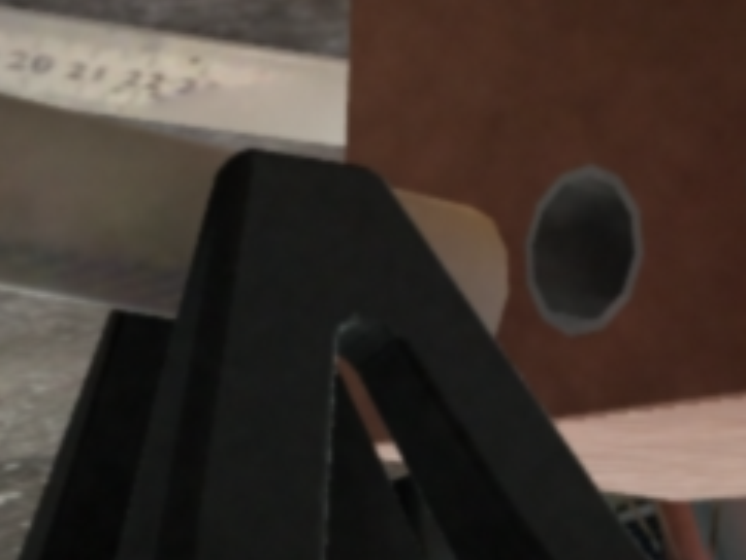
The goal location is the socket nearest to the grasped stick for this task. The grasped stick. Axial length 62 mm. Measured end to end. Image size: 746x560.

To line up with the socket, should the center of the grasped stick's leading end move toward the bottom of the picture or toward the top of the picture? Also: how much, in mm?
up, 5.9 mm
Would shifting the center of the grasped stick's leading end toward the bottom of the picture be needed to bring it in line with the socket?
no
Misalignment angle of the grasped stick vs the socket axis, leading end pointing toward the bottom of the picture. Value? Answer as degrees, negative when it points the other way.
-0.9
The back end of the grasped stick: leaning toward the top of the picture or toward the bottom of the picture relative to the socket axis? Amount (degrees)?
down, 0.9°
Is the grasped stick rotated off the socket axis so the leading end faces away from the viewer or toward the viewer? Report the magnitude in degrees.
toward, 0.7°
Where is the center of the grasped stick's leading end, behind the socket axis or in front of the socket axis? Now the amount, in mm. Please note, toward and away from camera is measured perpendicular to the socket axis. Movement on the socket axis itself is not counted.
in front, 4.6 mm
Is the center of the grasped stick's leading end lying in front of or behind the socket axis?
in front
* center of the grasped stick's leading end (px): (459, 285)
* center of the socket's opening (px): (581, 249)
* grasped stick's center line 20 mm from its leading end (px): (271, 246)
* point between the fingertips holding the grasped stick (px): (252, 204)
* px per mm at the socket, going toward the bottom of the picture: 10.2
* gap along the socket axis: 17.9 mm
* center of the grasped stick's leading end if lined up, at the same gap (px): (442, 213)
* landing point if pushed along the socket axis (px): (603, 317)
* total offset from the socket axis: 7.4 mm
